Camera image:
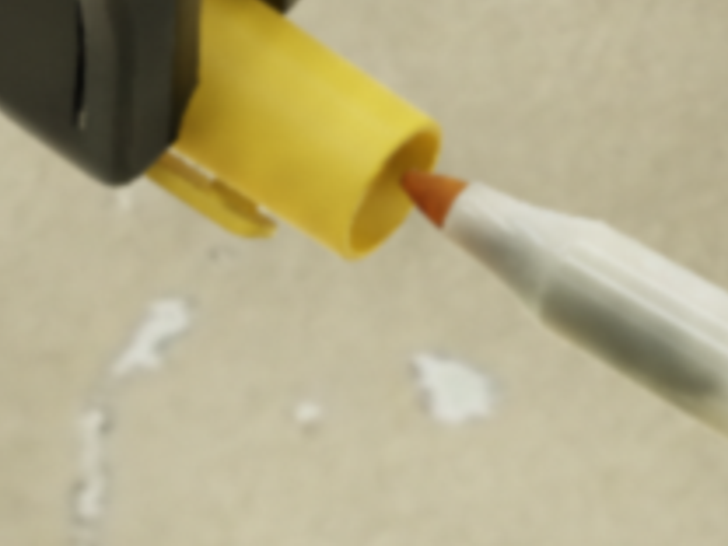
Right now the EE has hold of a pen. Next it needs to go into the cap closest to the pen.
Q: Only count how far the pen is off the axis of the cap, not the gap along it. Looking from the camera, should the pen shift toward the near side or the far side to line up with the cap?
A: Far side
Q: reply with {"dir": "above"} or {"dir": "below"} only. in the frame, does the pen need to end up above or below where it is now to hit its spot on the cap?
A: {"dir": "below"}
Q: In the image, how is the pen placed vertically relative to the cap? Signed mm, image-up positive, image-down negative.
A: +1.2 mm
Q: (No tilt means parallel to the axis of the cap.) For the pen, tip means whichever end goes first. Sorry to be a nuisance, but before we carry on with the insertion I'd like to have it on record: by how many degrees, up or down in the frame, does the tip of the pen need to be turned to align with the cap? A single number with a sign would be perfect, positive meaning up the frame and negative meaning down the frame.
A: +3°
